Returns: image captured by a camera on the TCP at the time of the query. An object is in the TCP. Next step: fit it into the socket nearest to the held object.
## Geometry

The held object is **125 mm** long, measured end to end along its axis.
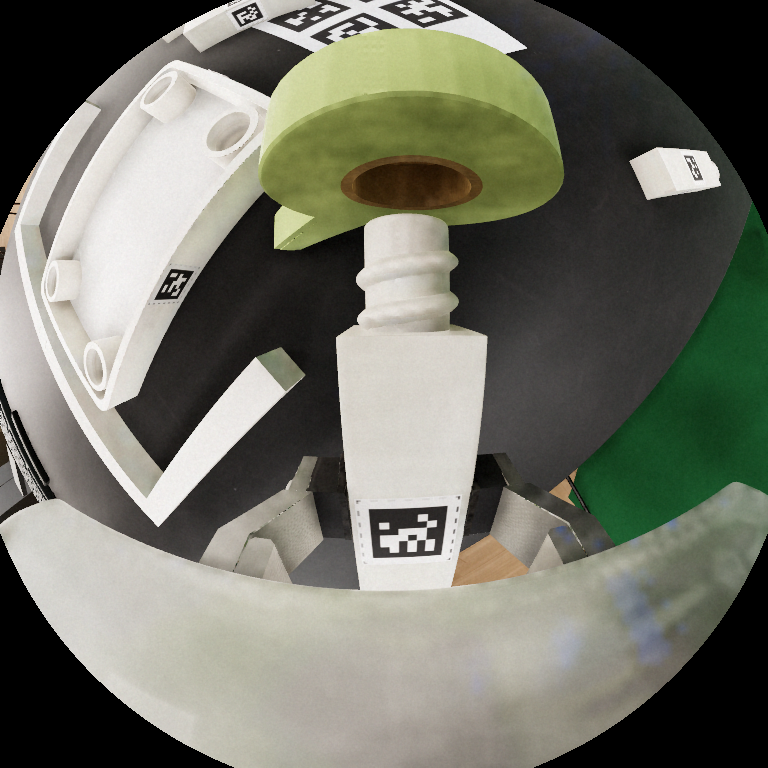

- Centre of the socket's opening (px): (411,188)
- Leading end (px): (406,224)
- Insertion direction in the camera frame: [-0.01, -0.96, -0.27]
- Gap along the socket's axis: 9.9 mm
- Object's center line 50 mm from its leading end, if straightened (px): (405,421)
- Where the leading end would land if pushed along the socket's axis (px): (405,188)
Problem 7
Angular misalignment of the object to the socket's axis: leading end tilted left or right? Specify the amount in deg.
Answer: Left, 1°
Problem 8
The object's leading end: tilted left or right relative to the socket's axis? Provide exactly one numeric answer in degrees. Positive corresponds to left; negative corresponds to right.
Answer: 1
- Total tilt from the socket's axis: 1°
